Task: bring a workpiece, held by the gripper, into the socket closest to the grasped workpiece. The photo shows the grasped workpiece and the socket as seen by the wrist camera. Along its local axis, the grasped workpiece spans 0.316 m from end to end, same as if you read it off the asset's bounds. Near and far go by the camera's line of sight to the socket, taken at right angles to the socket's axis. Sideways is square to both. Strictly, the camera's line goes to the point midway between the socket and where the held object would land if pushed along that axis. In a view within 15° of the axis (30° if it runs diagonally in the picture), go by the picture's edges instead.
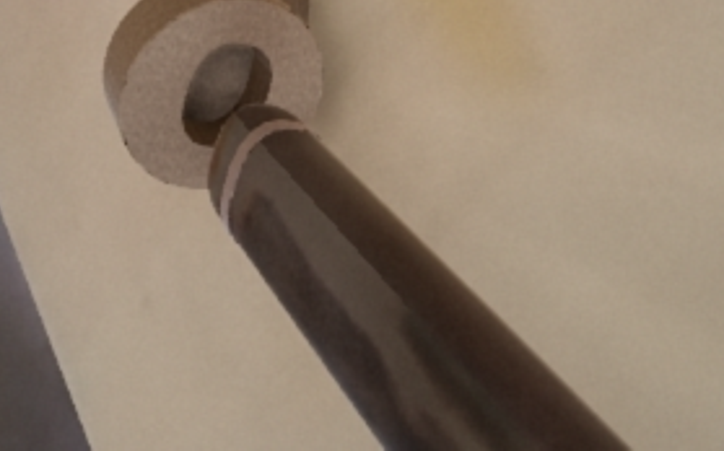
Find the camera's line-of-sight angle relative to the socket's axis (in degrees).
34°

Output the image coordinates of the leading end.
[247, 152]

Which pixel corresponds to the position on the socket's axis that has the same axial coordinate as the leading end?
[259, 140]

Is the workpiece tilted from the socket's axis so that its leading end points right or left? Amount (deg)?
Left, 4°

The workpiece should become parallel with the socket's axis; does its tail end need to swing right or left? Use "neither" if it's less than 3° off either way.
Left

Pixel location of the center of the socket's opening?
[228, 96]

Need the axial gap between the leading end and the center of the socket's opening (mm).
26 mm

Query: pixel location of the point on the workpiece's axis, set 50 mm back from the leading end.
[339, 261]

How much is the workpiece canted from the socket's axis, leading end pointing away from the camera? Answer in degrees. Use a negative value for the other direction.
1

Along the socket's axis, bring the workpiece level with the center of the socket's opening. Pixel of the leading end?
[216, 106]

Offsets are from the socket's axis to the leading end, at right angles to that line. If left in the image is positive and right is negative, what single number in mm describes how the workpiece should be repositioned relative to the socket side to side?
-4 mm

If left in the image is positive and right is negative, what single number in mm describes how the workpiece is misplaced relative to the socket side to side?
+4 mm
